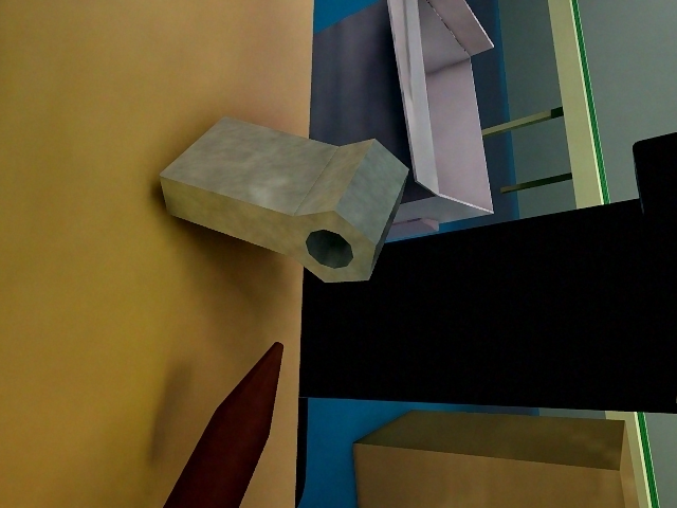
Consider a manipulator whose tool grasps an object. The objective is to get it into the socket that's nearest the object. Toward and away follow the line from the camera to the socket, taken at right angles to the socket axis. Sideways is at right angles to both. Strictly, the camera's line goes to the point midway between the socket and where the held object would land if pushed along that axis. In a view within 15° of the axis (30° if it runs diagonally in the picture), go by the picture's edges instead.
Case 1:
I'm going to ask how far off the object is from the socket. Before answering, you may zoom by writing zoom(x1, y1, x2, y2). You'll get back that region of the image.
zoom(140, 118, 530, 508)
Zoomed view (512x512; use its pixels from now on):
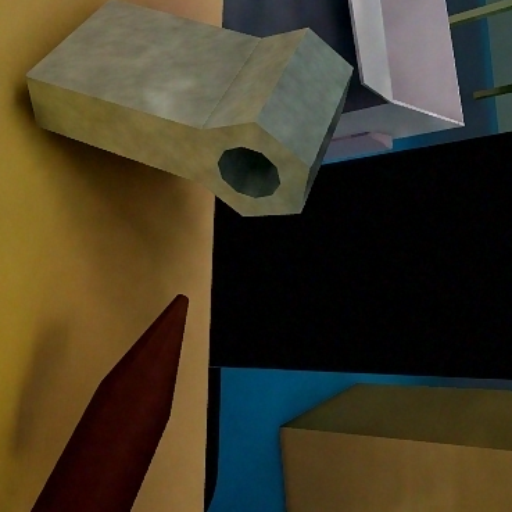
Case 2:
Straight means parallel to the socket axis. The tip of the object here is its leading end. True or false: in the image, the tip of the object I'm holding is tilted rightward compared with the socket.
False
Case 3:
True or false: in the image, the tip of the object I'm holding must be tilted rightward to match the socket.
True
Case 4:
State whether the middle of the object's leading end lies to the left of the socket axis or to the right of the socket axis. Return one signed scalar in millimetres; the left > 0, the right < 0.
-0.1
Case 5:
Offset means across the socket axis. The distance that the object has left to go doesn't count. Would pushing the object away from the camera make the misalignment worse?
No
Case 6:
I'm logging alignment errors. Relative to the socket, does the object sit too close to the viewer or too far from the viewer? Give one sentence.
It sits too close to the viewer.
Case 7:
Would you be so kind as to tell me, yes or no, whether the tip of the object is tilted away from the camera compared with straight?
Yes
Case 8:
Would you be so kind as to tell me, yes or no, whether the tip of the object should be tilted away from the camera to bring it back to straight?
No
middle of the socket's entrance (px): (248, 173)
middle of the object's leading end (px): (182, 298)
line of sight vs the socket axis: 48°
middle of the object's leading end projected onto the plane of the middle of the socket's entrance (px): (251, 168)
